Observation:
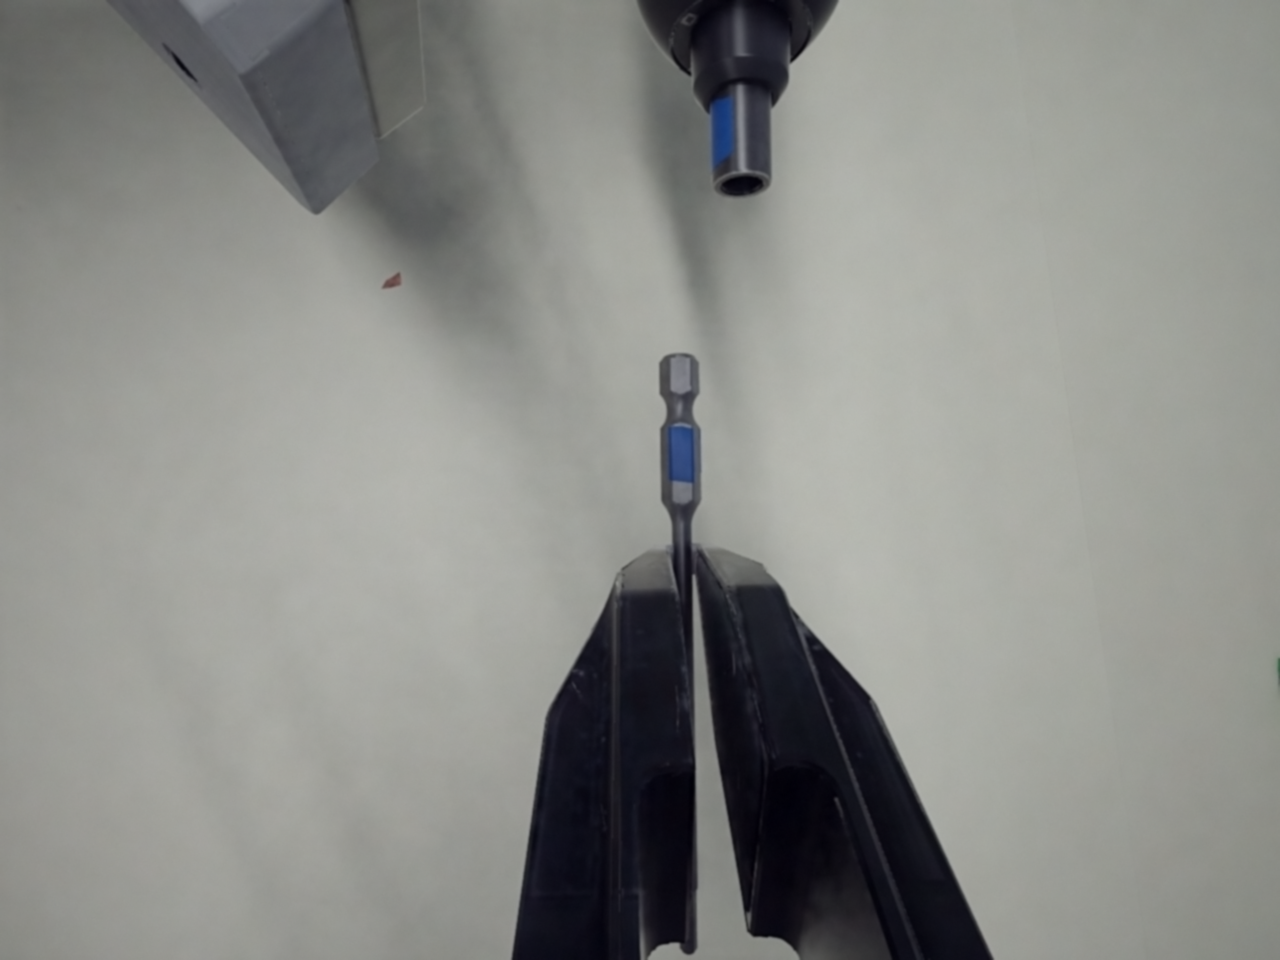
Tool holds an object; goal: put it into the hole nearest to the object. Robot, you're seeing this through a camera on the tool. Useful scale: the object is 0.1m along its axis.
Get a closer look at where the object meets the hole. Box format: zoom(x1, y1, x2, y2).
zoom(490, 130, 940, 580)
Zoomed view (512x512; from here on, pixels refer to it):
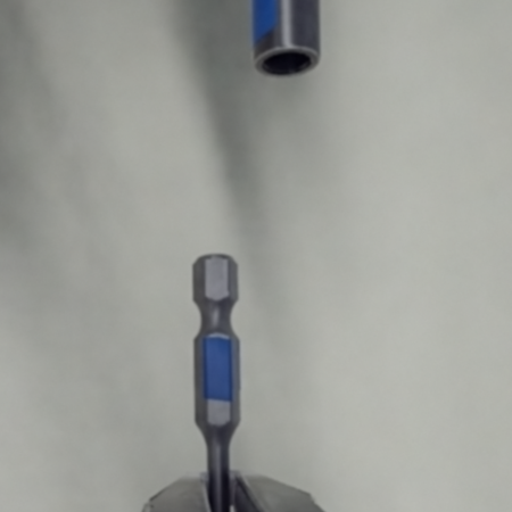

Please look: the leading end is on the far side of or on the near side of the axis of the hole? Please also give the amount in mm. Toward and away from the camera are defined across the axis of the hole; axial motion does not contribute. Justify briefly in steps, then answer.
Leading end at (214, 257), hole at (286, 63)
Gap along the axis ≈ 28.5 mm
Pushed straight in, it lands at (211, 71)
Its miss has a component of 2.6 px to the far side
Scale that way ≈ 2.93 px/mm
Offset = 2.6 / 2.93 = 0.9 mm
Answer: 0.9 mm to the far side

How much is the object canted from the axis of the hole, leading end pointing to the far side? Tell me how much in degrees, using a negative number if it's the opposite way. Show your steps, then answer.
If it were straight, the object would be seen about 80° from end-on
It's seen about 76° from end-on
Its tail end leans 80 - 76 = 4° to the near side, so its leading end points to the far side
Answer: 4
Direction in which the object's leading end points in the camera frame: [-0.01, -1.00, 0.06]
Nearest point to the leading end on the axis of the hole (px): (289, 253)
